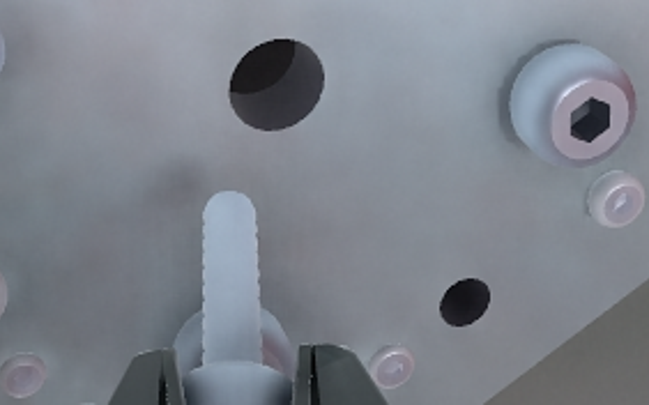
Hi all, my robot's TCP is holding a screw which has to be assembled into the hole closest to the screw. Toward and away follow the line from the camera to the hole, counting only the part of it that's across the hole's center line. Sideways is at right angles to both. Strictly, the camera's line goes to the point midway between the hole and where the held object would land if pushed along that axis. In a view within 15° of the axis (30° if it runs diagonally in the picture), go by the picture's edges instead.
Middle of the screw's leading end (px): (229, 209)
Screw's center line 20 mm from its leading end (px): (232, 376)
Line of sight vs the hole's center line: 31 degrees
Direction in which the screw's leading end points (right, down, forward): [-0.02, -0.48, 0.88]
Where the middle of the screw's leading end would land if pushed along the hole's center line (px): (204, 164)
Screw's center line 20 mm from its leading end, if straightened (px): (298, 334)
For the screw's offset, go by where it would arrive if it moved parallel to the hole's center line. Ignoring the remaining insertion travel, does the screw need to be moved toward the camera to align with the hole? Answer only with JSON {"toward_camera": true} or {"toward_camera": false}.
{"toward_camera": true}
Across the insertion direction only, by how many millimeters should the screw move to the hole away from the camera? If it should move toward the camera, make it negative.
-3.0 mm
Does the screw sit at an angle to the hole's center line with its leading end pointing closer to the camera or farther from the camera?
Closer
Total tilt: 18 degrees
